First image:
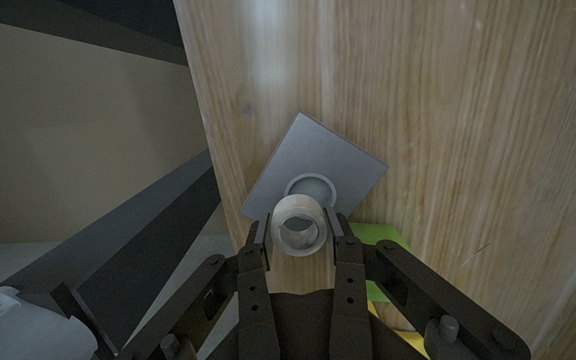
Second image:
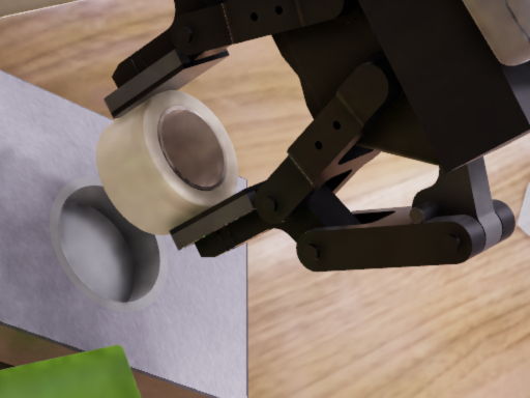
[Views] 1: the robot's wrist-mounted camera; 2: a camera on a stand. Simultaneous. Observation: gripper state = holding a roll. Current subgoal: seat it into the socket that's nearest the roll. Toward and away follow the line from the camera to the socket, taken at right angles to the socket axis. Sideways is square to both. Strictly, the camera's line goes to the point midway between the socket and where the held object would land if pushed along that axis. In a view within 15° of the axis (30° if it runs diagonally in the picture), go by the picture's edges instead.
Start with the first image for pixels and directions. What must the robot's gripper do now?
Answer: Swing the roll's back end 4 degrees away from the camera, pivoting on its leading end. Shift the roll 11.7 mm right and 1.7 mm towards the camera. Then guide it straight in.
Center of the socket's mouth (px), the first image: [310, 197]
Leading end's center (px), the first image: [297, 216]
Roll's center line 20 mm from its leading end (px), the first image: [298, 230]
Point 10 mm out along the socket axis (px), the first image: [310, 202]
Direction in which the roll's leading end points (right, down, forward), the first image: [0.02, -0.31, 0.95]
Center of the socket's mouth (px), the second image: [110, 243]
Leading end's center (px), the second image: [143, 177]
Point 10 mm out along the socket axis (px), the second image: [128, 231]
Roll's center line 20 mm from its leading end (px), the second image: [186, 151]
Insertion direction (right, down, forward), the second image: [-0.66, 0.39, 0.64]
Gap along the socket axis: 28.0 mm
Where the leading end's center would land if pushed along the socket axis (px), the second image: [90, 212]
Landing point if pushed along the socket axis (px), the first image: [297, 200]
